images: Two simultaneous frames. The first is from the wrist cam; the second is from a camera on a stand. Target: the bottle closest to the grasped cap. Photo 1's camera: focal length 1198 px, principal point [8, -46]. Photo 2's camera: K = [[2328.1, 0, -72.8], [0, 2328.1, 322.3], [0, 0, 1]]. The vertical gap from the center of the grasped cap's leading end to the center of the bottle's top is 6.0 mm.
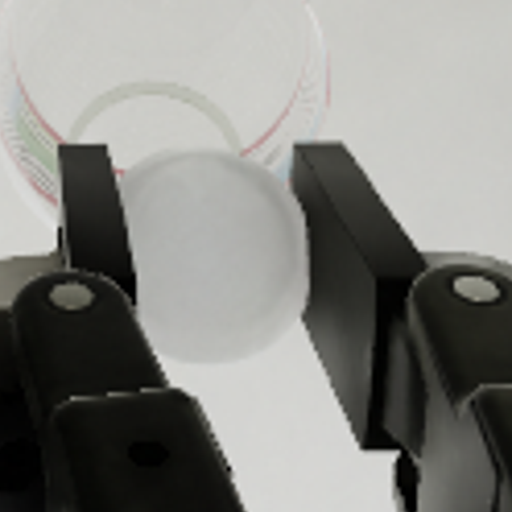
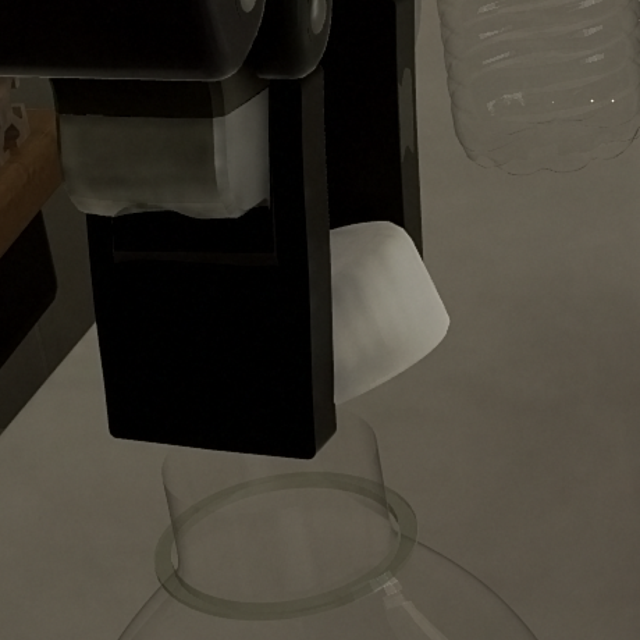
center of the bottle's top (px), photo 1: [152, 196]
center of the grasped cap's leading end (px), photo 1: [195, 248]
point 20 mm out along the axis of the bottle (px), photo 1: [150, 256]
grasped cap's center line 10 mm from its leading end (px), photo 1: [208, 257]
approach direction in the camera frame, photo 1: [0.13, -0.18, 0.97]
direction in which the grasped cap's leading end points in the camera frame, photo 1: [-0.01, 0.13, 0.99]
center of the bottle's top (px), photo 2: [268, 455]
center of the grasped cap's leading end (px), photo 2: [321, 376]
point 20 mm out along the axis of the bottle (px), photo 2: [235, 283]
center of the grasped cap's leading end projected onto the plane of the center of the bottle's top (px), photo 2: [330, 427]
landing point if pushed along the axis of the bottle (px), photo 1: [194, 230]

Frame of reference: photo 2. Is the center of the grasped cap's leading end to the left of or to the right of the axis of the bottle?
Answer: right

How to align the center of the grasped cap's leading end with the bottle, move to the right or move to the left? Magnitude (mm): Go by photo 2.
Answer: left, 6.8 mm

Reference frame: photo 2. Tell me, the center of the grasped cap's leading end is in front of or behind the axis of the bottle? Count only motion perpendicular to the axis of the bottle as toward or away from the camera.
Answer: behind

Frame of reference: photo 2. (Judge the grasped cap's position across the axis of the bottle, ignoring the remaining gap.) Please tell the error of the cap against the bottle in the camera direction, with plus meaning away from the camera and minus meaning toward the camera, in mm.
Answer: +3.7 mm

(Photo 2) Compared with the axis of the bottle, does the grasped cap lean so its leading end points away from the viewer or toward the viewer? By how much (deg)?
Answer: toward, 14 degrees

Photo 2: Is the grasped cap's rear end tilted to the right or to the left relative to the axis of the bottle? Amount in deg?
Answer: left, 13 degrees

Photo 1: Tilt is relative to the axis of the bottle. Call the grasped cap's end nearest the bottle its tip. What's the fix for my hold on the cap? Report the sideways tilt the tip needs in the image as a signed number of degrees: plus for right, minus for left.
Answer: 8°

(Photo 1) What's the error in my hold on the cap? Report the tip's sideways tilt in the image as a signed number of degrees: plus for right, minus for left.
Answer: -8°
